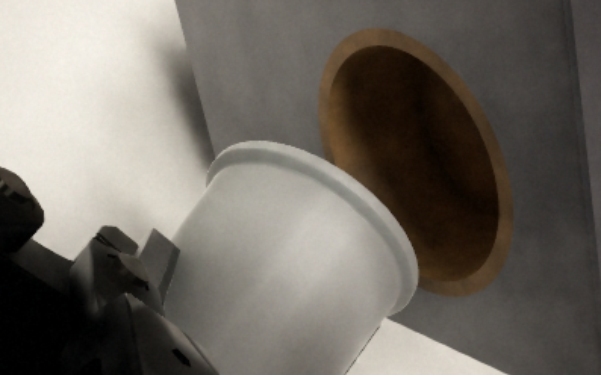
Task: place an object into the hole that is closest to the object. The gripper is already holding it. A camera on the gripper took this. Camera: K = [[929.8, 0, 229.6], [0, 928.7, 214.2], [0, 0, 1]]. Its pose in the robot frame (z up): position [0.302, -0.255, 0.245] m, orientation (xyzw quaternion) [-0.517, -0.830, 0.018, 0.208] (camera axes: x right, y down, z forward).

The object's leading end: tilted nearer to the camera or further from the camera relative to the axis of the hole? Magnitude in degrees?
further, 7°
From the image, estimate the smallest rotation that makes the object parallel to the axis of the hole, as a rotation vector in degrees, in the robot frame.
[3, 4, -25]
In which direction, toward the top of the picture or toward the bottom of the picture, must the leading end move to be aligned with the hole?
up
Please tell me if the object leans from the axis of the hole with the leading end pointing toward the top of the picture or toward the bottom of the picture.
up
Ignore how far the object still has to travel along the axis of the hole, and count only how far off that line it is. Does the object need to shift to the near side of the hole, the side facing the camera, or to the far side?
near
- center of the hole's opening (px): (404, 166)
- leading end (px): (311, 229)
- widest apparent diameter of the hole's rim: 252 px
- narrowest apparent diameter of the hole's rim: 146 px
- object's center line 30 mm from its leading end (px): (227, 345)
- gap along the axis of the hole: 17.3 mm
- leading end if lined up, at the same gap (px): (333, 200)
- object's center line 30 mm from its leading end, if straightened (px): (179, 291)
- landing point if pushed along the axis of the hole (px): (379, 197)
